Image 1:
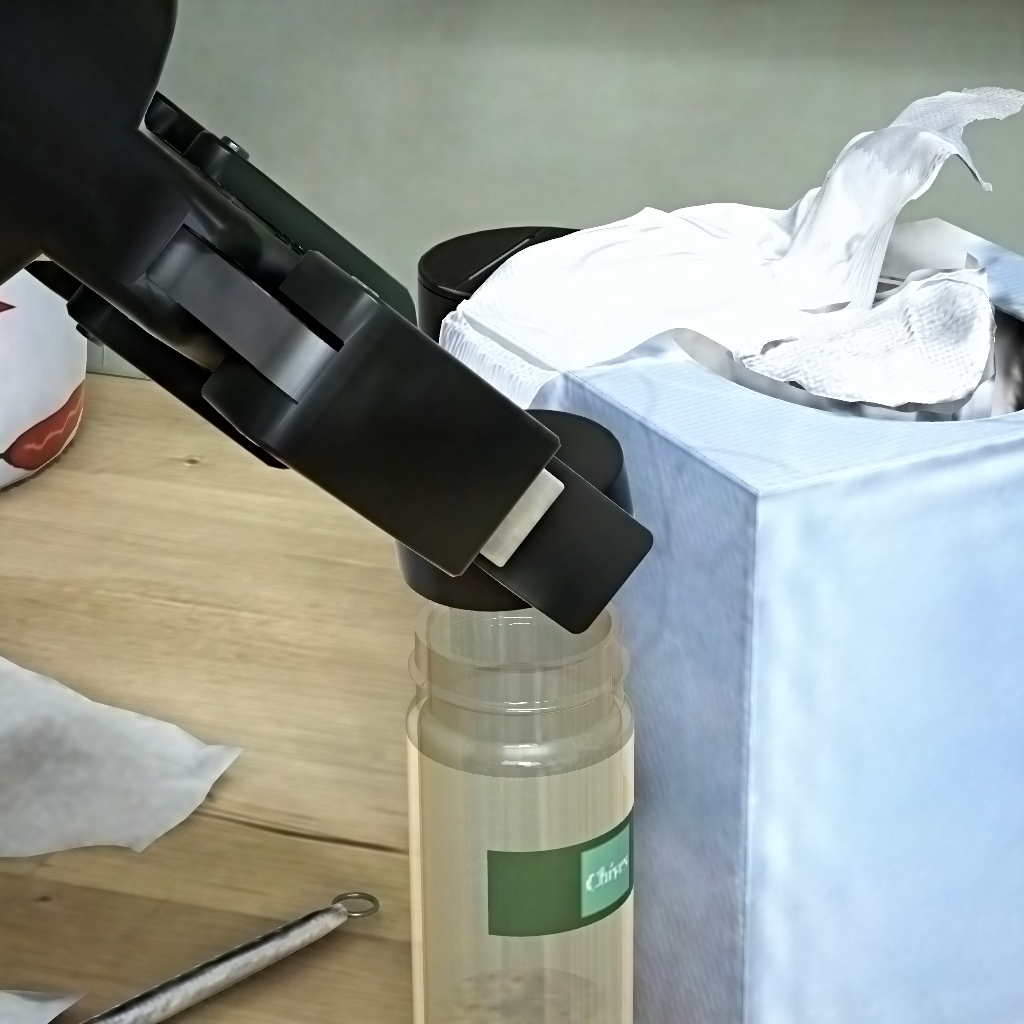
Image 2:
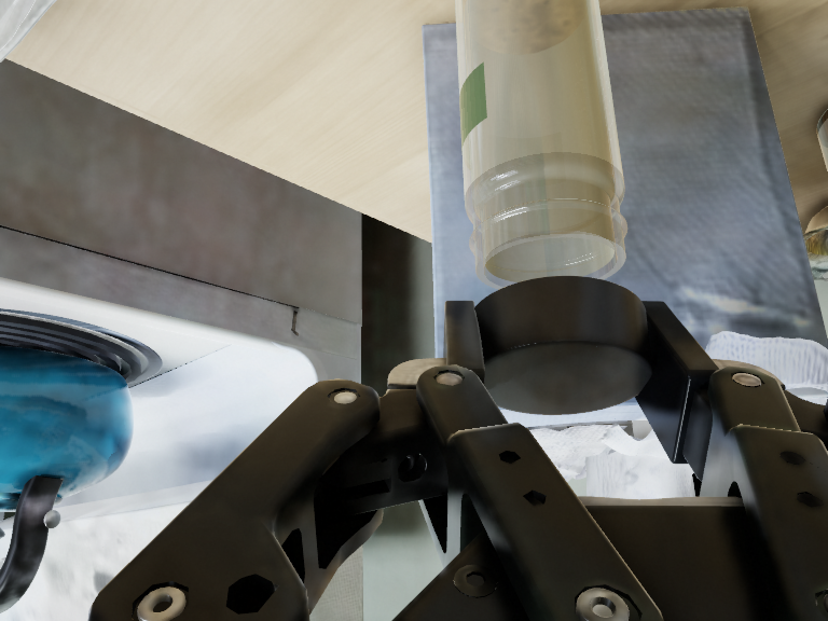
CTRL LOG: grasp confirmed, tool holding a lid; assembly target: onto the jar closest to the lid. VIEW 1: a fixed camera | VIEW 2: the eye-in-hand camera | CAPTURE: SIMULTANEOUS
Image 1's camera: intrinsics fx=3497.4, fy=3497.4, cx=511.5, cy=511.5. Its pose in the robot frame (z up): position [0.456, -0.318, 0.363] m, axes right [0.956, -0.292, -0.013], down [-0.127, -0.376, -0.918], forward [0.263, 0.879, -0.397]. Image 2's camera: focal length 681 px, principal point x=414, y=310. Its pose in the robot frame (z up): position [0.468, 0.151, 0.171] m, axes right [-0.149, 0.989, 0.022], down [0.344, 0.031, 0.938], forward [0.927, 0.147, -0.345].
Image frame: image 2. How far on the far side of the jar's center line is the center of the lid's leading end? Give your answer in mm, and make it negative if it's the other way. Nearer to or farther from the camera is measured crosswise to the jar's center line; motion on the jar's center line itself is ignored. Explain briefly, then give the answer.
Image 2: leading end at x=555, y=322, jar at x=549, y=266
Image 1: leading end at x=517, y=546, jar at x=518, y=622
Let g be the gap along the axis, d the offset away from image 2's camera, and s the offset to the right in image 2
s ≈ 0.1 mm
In image 2 it looks 13.3 mm out along the axis: 0.92 g + 0.39 d = 13.3
In image 1 it looks -0.1 mm across the axis (right is positive): 0.79 d - 0.62 s = -0.1
Solving: g = 14.5 mm, d = 0.0 mm
=> 0.0

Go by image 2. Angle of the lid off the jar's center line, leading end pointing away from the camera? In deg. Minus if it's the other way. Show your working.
If it were straight, the lid would be seen about 72° from end-on
It's seen about 61° from end-on
Its tail end leans 72 - 61 = 11° toward the camera, so its leading end points away from the camera
=> +11

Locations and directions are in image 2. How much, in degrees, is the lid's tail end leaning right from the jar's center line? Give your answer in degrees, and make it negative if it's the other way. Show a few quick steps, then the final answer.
Leading end at x=555, y=322
10 mm back along its center line: x=558, y=359
If it were straight, that would be at x=559, y=362
The difference has a component of 0.8 px left
At about 4.38 px/mm, that's 0.8 / 4.38 = 0.2 mm
Its tail end leans asin(0.2 / 10) = 1° that way, so its leading end points right
=> -1
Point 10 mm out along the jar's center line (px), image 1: x=518, y=570
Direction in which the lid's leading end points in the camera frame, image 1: [0.15, 0.85, 0.51]
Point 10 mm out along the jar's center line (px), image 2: x=553, y=304
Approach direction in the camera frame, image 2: [-0.02, -0.94, 0.34]
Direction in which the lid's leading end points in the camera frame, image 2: [0.04, -0.86, 0.51]
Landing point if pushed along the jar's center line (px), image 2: x=549, y=266
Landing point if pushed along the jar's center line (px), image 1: x=518, y=622
